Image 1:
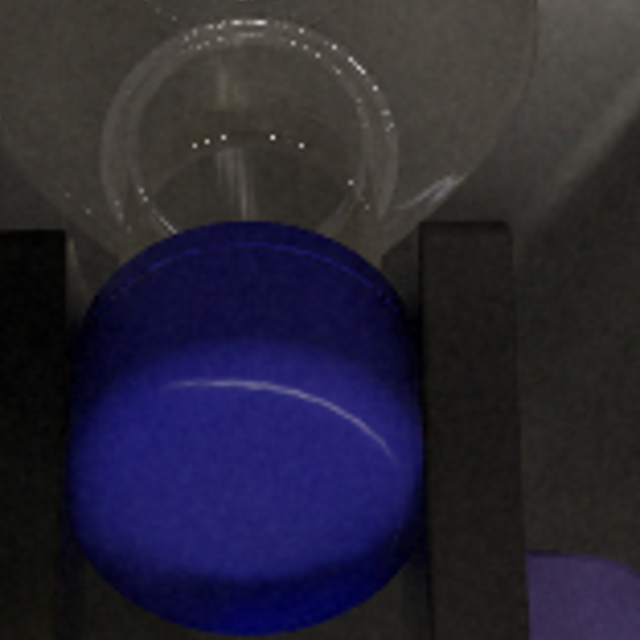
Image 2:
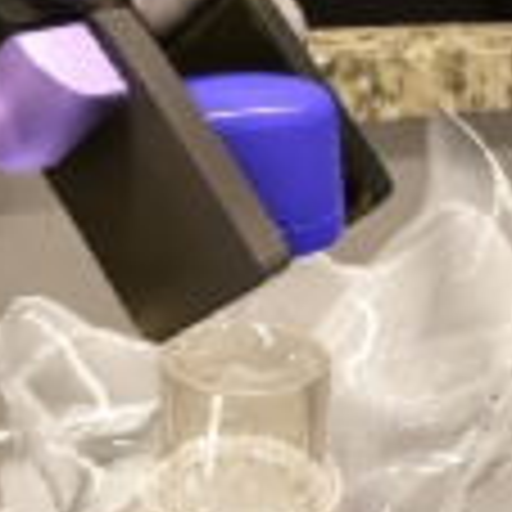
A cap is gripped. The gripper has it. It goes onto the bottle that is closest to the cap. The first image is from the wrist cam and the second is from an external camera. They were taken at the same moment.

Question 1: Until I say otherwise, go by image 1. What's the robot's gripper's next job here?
Tilt the cap's rear end 3 degrees toward the viewer, pivoting on its leading end. Shift the cap 2 mm toward the viewer. Then guide it straight on.
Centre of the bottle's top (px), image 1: [249, 253]
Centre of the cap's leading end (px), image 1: [246, 371]
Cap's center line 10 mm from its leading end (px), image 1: [246, 441]
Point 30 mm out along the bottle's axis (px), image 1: [251, 426]
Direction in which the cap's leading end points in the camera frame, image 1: [0.03, -0.60, 0.80]
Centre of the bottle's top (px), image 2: [244, 355]
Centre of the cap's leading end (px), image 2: [234, 230]
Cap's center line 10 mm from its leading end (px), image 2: [230, 159]
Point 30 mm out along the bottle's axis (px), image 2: [245, 149]
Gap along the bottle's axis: 18 mm
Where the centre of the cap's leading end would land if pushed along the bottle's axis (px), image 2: [233, 350]
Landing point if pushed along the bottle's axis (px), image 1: [245, 272]
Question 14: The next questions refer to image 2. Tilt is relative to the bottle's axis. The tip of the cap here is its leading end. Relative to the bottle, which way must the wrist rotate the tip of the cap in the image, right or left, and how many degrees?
Left, 2 degrees
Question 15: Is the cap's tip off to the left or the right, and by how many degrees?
The right, 2°
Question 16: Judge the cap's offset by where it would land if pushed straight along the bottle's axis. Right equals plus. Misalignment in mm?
-2 mm
